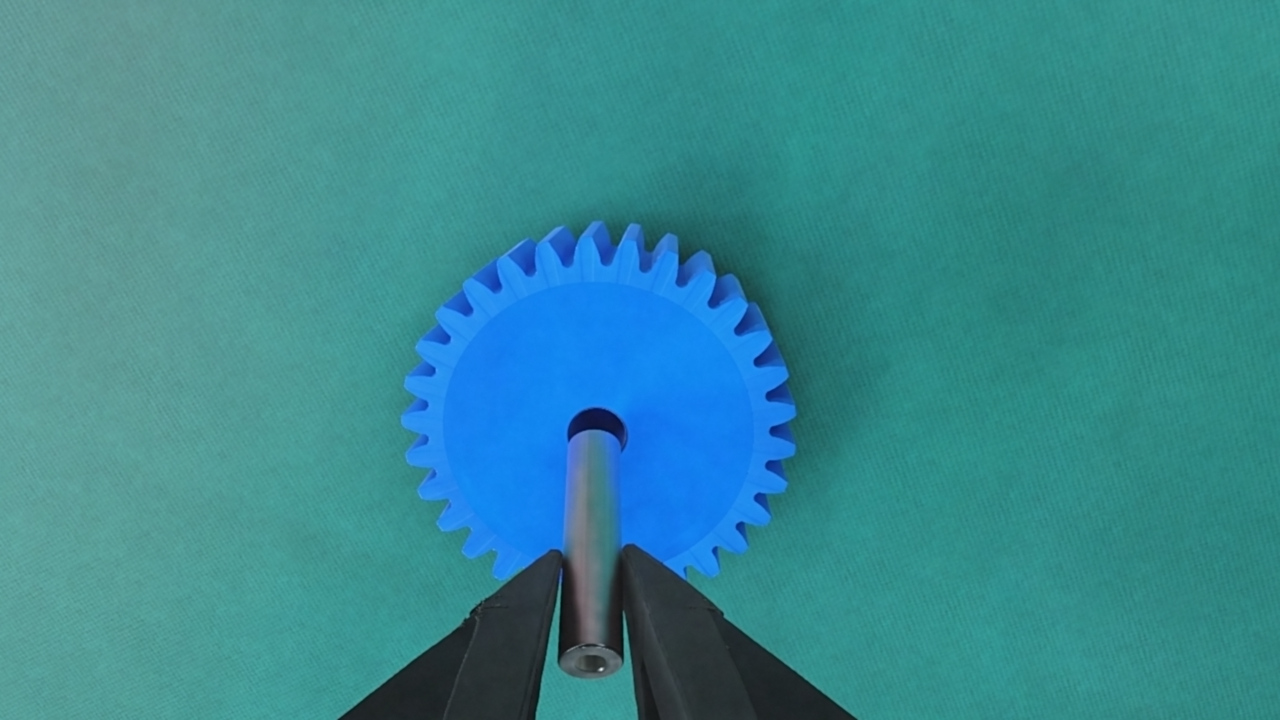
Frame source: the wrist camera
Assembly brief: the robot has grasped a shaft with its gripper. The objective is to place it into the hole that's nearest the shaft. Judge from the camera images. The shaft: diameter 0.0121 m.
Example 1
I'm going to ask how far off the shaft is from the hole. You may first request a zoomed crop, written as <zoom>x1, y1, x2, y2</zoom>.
<zoom>430, 360, 700, 630</zoom>
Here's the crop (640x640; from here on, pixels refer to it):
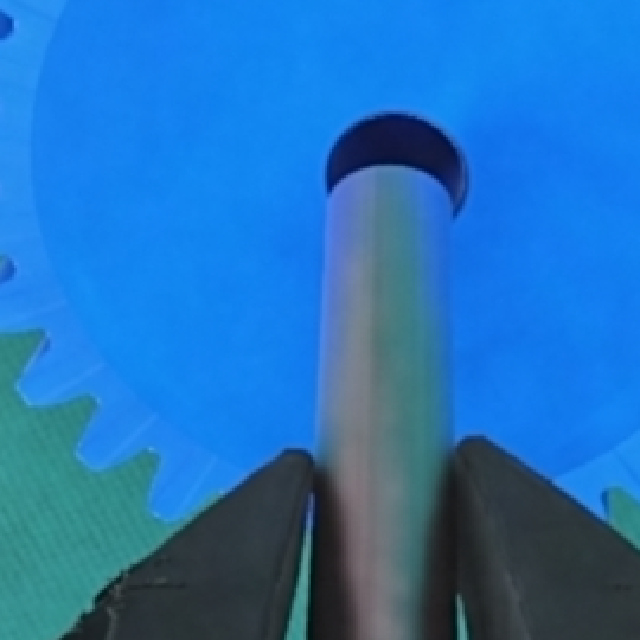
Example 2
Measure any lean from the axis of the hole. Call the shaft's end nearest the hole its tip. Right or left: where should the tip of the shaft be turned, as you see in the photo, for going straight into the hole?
right
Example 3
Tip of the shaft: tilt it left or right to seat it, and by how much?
Right by 9°
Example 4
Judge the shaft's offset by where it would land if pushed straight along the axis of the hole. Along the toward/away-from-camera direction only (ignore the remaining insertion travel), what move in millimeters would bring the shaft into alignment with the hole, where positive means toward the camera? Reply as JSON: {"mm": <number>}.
{"mm": -2}
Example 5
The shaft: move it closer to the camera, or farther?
Farther
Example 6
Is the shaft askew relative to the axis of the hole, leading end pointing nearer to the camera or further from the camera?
nearer
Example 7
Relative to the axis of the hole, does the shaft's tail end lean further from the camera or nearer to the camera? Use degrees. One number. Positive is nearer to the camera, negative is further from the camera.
-23
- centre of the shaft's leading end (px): [389, 206]
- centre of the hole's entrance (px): [396, 179]
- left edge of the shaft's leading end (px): [327, 198]
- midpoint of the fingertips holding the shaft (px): [384, 504]
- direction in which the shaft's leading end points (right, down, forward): [-0.03, -0.65, 0.76]
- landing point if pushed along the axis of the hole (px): [401, 158]
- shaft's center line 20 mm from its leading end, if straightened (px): [368, 293]
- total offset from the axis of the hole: 2 mm
